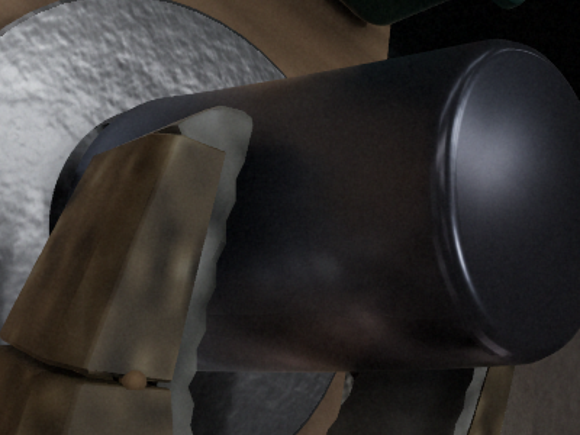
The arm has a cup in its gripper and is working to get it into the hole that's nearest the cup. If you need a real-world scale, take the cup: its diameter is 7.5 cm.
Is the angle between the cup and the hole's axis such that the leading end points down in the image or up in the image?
up
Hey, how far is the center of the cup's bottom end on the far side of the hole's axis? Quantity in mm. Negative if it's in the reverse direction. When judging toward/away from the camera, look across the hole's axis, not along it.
-0.2
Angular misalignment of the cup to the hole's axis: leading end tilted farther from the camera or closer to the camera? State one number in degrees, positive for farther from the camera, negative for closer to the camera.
5
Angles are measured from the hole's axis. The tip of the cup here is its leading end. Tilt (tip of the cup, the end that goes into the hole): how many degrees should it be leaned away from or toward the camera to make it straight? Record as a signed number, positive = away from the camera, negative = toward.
-5°
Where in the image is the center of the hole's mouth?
[175, 236]
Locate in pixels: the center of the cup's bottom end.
[196, 232]
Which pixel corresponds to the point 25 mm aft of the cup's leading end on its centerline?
[247, 229]
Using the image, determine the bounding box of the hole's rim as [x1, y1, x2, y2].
[48, 107, 278, 371]
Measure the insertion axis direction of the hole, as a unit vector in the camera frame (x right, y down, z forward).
[-0.65, 0.30, 0.70]
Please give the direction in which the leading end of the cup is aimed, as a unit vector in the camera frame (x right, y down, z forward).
[-0.60, 0.22, 0.77]
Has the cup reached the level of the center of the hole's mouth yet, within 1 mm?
no
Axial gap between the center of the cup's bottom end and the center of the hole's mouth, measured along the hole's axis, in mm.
10.9 mm
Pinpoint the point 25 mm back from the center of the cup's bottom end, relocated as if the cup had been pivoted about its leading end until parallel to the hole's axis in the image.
[253, 219]
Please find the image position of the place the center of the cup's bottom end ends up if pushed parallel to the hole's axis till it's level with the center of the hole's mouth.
[175, 237]
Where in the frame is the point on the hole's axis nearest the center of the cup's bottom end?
[196, 231]
